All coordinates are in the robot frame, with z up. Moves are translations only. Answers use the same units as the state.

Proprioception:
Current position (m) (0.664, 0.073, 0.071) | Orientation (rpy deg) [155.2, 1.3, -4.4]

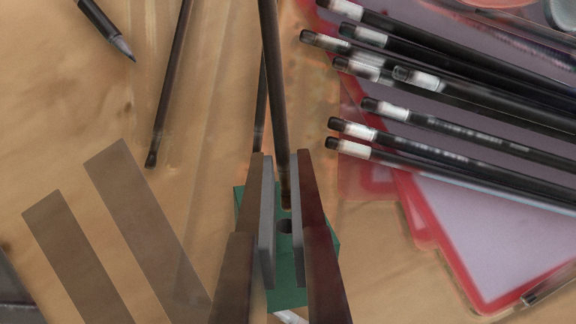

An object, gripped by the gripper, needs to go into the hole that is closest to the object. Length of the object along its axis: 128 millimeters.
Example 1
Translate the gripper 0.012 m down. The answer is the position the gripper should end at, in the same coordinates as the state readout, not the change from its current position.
(0.664, 0.073, 0.059)
